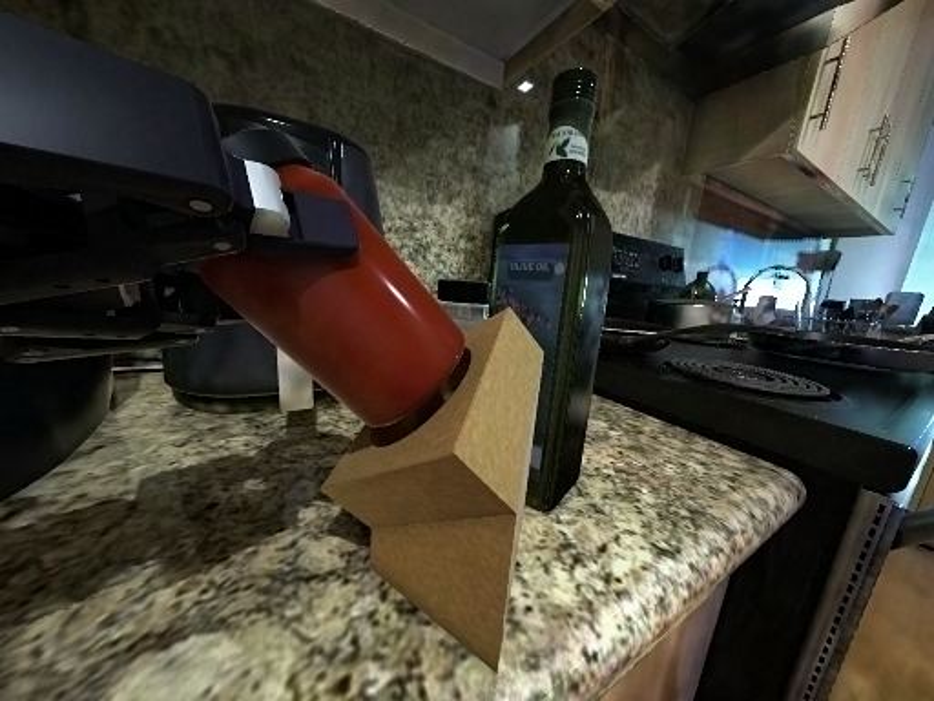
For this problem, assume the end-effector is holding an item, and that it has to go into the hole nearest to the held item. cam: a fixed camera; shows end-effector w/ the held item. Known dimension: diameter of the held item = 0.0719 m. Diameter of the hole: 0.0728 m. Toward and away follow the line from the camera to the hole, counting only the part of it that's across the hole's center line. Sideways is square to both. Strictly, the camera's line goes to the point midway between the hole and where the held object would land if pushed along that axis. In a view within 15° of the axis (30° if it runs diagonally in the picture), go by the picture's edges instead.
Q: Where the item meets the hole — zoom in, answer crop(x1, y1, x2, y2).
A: crop(250, 180, 550, 480)
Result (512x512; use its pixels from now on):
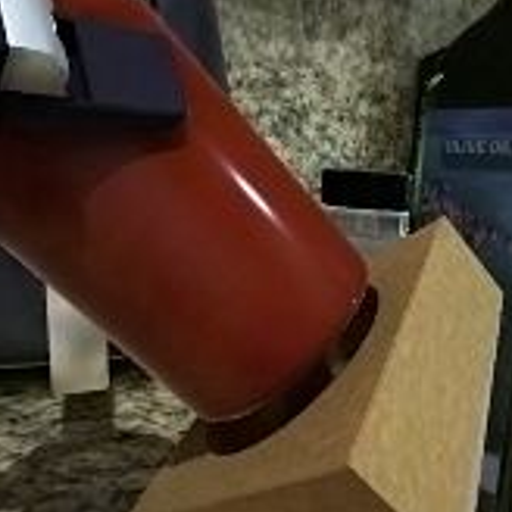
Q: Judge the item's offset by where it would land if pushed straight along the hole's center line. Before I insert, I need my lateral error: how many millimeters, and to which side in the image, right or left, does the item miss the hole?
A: 4 mm, right
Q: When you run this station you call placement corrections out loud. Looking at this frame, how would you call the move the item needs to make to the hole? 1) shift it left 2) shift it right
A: 1
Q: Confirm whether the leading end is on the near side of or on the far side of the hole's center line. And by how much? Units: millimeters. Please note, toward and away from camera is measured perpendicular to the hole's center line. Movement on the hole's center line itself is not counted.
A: Hard to tell from this view: somewhere between 6 mm to the near side and 7 mm to the far side. A closer look or another angle would help.
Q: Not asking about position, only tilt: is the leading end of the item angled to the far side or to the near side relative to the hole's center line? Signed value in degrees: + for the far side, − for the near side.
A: 1
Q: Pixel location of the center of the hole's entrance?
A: (291, 361)
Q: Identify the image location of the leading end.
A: (288, 338)
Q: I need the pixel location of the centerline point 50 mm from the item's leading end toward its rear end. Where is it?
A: (175, 223)
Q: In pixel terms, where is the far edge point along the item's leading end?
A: (268, 320)
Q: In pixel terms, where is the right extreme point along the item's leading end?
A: (361, 267)
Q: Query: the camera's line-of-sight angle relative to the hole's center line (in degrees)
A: 71°
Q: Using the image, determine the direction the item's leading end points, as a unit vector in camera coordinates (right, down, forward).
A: [0.61, 0.71, 0.34]
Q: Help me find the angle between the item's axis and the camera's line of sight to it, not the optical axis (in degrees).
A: 72°
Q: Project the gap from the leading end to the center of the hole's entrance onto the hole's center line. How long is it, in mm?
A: 6 mm
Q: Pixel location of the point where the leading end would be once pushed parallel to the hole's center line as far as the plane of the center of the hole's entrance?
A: (299, 350)
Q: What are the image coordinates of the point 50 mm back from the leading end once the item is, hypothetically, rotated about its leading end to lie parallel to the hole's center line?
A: (176, 223)
